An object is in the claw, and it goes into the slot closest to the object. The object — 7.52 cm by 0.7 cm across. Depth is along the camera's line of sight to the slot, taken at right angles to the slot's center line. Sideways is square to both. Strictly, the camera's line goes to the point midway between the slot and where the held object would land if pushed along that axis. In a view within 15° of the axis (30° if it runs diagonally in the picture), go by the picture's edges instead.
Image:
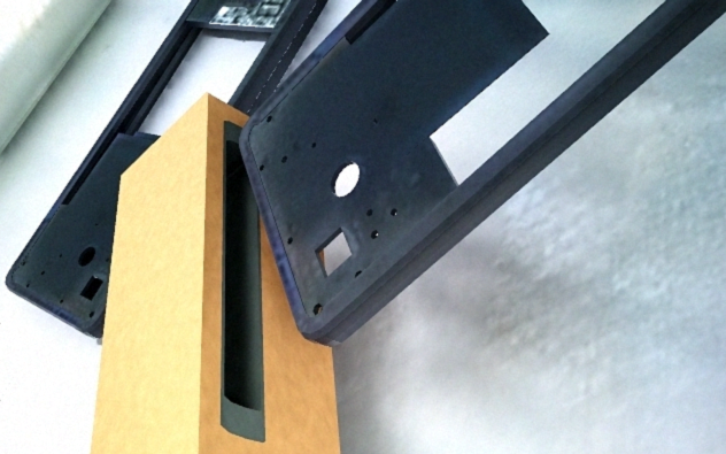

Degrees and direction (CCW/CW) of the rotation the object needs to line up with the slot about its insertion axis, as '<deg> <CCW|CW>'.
4 CW
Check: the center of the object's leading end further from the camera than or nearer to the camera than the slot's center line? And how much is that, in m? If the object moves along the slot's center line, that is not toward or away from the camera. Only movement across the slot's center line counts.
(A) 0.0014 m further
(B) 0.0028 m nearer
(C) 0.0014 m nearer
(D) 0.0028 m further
D
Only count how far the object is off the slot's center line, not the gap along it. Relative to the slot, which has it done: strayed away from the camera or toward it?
away
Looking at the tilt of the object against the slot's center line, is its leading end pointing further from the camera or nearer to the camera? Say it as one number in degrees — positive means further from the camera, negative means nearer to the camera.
-12
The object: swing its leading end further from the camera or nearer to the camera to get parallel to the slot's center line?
Further
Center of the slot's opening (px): (242, 260)
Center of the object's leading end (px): (272, 234)
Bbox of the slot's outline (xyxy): [224, 137, 261, 412]
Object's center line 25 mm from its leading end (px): (343, 165)
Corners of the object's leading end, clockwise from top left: (233, 140), (252, 151), (319, 350), (296, 341)
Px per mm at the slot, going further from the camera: 2.6
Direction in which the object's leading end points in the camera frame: [-0.70, 0.64, 0.34]
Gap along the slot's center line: 0.0098 m
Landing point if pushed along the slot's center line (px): (246, 254)
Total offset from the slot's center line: 0.0028 m
